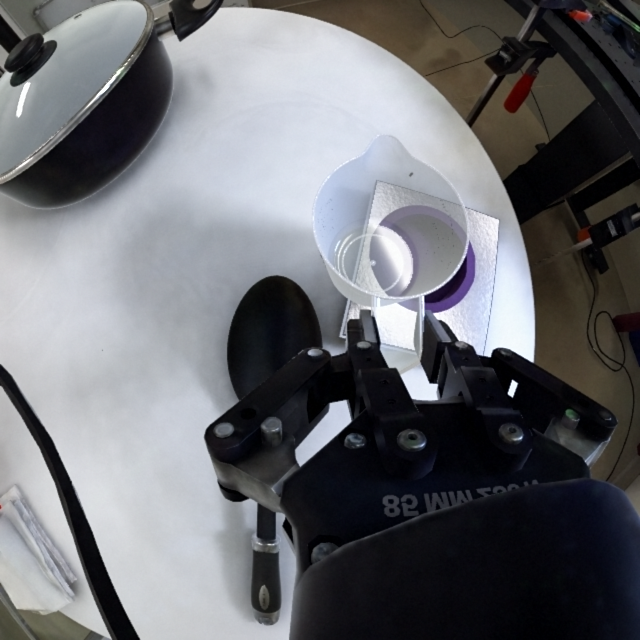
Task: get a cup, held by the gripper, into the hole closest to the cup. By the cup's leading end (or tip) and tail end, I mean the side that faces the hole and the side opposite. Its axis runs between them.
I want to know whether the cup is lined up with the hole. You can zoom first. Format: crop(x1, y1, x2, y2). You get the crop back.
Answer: crop(180, 150, 540, 510)
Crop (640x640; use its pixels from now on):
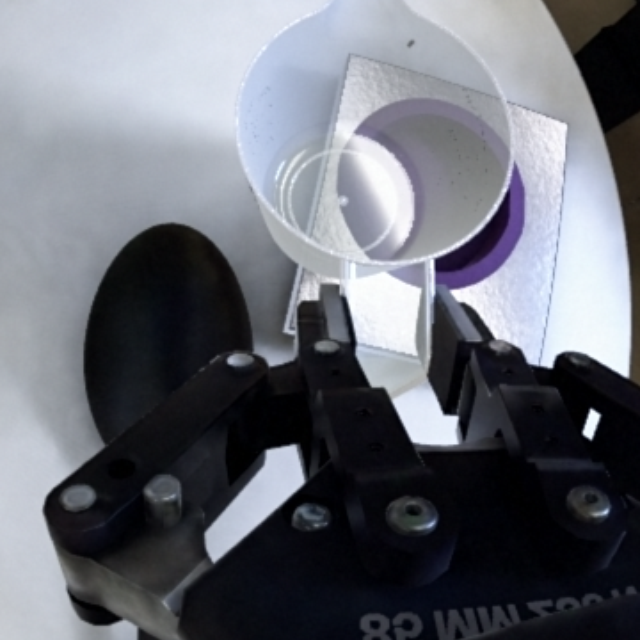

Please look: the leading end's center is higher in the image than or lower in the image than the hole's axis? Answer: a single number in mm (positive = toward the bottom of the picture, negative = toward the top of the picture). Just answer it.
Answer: 7.7

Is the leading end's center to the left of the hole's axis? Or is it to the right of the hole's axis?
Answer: Left

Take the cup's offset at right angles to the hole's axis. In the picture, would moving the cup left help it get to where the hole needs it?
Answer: No

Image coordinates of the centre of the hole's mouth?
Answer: (436, 190)

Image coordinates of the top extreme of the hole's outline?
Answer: (429, 113)

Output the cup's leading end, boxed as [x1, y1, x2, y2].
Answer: [269, 133, 413, 274]

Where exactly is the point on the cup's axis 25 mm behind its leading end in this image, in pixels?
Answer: (350, 184)

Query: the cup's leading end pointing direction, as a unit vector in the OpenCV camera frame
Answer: [0.03, 0.10, 0.99]

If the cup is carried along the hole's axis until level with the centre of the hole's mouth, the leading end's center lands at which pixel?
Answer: (340, 204)
